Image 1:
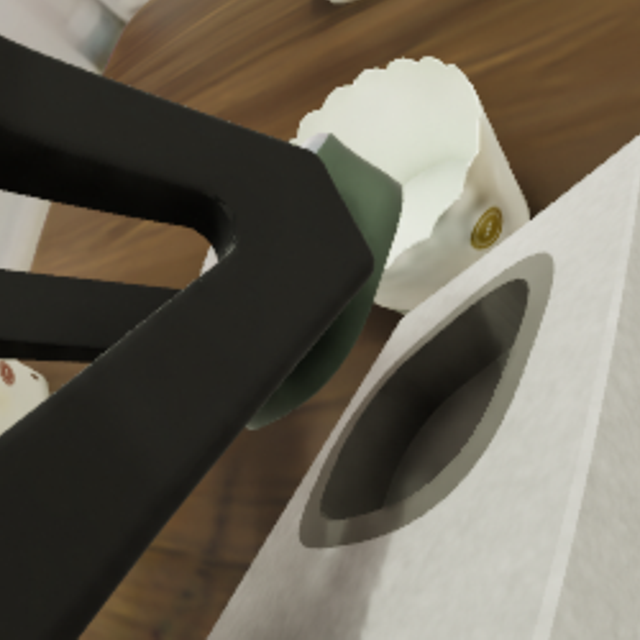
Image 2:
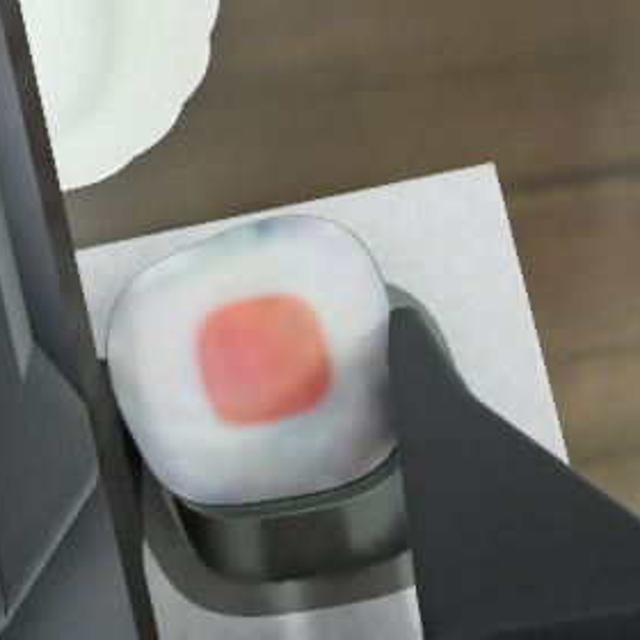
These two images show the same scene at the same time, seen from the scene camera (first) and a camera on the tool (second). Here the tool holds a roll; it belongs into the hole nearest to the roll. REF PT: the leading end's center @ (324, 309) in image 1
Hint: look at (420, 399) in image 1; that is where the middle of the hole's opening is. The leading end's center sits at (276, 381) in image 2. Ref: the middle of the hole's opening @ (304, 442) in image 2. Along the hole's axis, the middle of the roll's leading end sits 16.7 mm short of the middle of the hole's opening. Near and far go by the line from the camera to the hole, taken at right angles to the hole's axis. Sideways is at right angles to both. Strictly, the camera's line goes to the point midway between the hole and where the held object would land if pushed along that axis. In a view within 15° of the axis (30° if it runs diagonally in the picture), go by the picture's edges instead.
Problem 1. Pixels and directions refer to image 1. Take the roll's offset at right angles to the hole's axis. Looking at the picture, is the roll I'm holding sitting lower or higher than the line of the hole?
higher
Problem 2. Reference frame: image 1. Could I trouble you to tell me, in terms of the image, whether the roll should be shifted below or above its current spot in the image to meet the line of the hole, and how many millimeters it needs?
Below, 1 mm
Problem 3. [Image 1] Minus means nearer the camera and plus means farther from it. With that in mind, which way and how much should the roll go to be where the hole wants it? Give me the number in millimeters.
-1 mm
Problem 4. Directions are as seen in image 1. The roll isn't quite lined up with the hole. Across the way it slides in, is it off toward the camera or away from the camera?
away
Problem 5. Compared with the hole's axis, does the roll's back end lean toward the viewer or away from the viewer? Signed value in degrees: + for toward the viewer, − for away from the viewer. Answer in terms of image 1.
9.6
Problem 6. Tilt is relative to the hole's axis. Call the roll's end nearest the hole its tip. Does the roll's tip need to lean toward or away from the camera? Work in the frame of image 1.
It needs to lean toward the camera.
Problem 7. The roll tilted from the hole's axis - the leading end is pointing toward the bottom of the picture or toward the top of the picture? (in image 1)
up
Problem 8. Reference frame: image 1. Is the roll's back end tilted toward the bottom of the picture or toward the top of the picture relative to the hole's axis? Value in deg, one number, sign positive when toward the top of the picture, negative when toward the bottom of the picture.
-10.2
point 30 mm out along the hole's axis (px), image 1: (241, 239)
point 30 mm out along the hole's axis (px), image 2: (261, 343)
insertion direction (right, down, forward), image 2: [0.12, 0.50, 0.86]
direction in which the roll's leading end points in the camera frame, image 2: [0.05, 0.29, 0.96]
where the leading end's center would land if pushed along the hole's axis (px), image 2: (298, 433)
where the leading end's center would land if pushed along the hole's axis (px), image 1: (421, 393)
